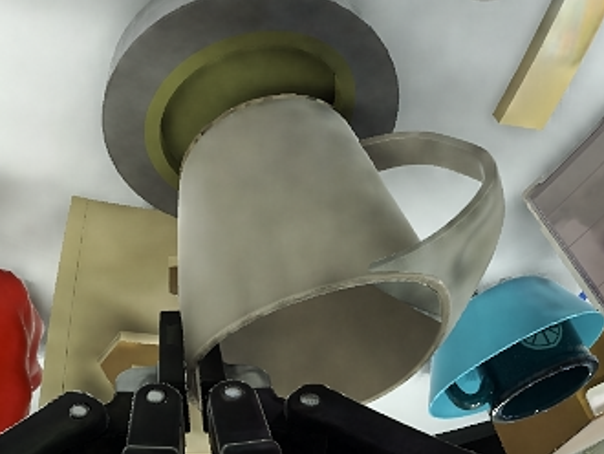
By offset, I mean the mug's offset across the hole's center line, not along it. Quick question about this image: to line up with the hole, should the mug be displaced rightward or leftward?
It should be displaced leftward.
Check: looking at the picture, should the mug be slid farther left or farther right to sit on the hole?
Farther left
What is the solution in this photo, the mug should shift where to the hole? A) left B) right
A
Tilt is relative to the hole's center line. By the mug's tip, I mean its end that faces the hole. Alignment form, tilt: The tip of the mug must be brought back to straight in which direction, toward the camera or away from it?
The tip must be brought back 4° toward the camera.
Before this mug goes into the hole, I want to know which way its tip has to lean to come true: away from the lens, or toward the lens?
Toward the lens
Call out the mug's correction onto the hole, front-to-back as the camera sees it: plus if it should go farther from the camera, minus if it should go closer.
-18.4 mm
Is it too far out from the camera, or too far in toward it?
Too far out from the camera, 18.4 mm.
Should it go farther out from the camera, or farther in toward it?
Farther in toward the camera, 18.4 mm.
